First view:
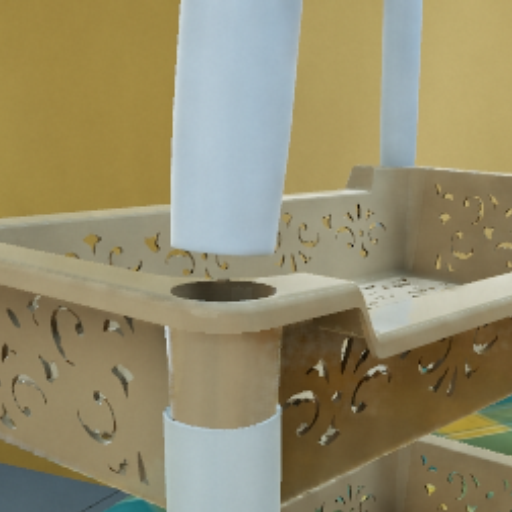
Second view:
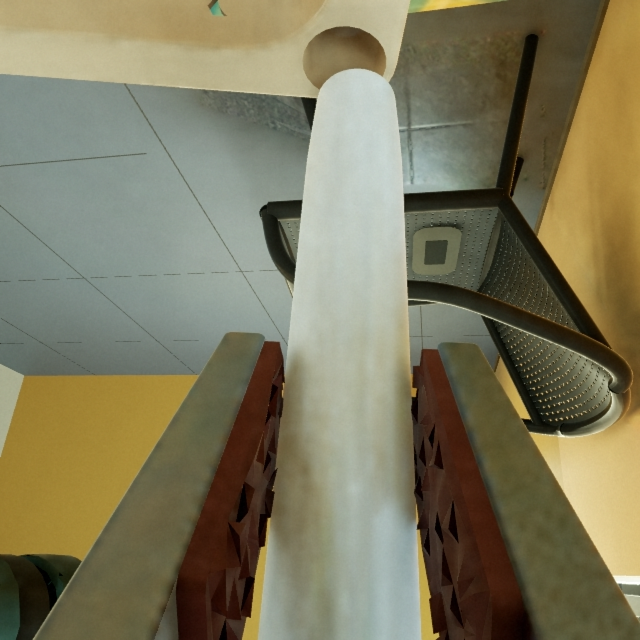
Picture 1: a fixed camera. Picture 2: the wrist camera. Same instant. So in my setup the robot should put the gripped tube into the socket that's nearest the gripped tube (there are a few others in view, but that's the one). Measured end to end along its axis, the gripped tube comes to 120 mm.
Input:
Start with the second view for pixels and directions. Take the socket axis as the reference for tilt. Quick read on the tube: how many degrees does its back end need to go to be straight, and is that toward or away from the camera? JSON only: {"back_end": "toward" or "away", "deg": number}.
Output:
{"back_end": "away", "deg": 7}
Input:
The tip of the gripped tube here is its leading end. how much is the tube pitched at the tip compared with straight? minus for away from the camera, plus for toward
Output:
-7°
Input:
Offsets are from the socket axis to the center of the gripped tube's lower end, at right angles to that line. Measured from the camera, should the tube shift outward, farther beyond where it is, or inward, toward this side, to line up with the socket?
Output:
Inward
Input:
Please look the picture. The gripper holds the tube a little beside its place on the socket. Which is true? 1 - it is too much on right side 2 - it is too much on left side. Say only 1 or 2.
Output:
1
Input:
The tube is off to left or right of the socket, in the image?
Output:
Right
